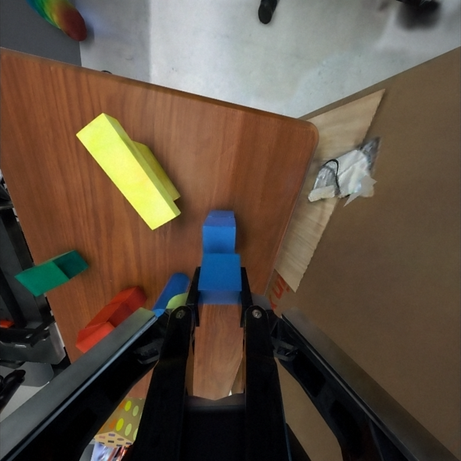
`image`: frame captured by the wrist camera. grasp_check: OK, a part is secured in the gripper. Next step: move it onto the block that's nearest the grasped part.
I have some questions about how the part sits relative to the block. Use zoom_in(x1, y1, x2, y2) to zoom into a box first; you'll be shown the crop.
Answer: zoom_in(180, 190, 300, 310)
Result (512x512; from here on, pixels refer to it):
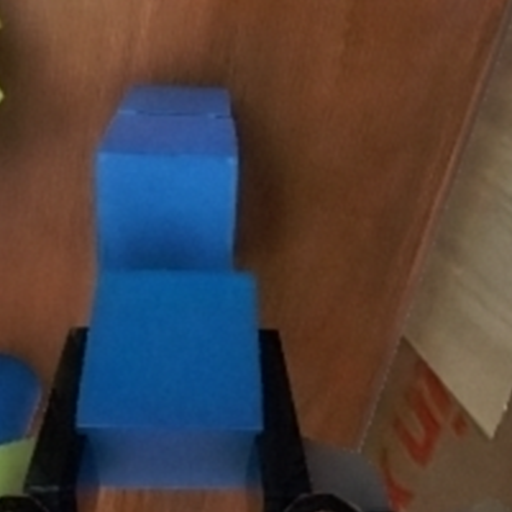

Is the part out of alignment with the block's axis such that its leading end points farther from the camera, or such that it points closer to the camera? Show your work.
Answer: If it were straight, the part would be seen about 34° from end-on
It's seen about 59° from end-on
Its tail end leans 59 - 34 = 25° farther from the camera, so its leading end points closer to the camera
Answer: closer

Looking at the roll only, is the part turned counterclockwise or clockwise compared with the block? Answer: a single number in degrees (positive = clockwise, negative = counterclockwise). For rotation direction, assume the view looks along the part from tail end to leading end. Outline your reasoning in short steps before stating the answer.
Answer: Across its leading end, its midline runs from (104, 309) to (247, 312)
Matched to the block, that would run from (104, 310) to (247, 311)
So it's rolled about 0°
Answer: 0

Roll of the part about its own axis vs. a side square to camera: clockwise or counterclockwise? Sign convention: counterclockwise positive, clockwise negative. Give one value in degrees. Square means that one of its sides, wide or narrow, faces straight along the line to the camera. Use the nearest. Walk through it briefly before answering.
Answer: Across its leading end, its midline runs from (104, 309) to (247, 312)
Square to the camera, that would run from (103, 309) to (247, 312)
So it's rolled about 1° counterclockwise
Answer: 1

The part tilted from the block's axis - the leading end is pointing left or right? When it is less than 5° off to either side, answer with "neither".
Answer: neither

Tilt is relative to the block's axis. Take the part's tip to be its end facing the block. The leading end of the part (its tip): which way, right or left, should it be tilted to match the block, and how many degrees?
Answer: Right, 3°
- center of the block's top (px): (164, 284)
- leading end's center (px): (176, 311)
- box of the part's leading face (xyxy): [97, 267, 254, 347]
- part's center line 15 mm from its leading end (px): (173, 383)
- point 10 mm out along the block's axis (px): (160, 311)
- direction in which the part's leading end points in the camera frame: [-0.01, -0.72, 0.69]
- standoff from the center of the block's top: 10.8 mm
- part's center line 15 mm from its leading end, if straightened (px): (171, 359)
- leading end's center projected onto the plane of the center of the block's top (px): (178, 282)
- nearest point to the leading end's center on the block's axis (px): (160, 313)
